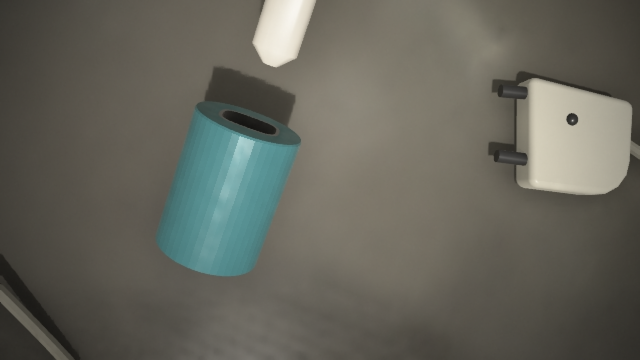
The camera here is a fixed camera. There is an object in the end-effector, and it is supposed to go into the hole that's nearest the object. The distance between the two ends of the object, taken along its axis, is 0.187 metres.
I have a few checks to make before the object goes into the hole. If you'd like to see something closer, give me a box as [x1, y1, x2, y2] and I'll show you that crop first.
[170, 20, 380, 230]
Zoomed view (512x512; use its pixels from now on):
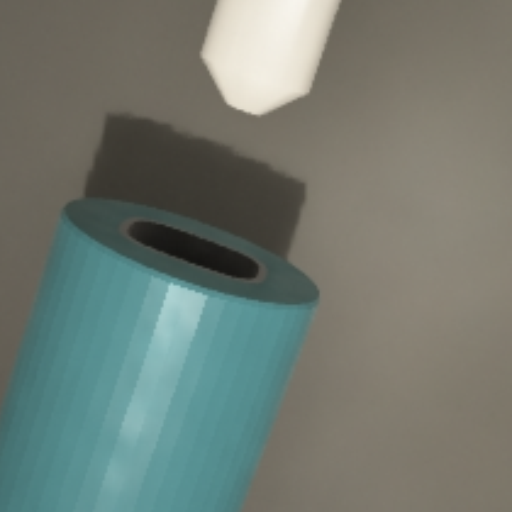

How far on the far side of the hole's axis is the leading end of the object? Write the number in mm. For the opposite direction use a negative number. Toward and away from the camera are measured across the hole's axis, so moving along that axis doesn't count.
-5

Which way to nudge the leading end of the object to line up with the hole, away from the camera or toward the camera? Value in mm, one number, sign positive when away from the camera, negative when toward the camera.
5

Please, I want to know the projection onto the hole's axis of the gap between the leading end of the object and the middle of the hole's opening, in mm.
18 mm

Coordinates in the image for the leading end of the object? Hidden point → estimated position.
[244, 107]

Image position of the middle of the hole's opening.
[194, 249]

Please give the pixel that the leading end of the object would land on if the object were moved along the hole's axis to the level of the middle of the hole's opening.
[192, 259]

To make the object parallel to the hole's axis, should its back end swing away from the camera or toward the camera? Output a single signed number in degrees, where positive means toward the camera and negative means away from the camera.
-3

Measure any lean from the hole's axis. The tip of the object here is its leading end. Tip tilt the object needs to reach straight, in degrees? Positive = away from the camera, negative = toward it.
-3°
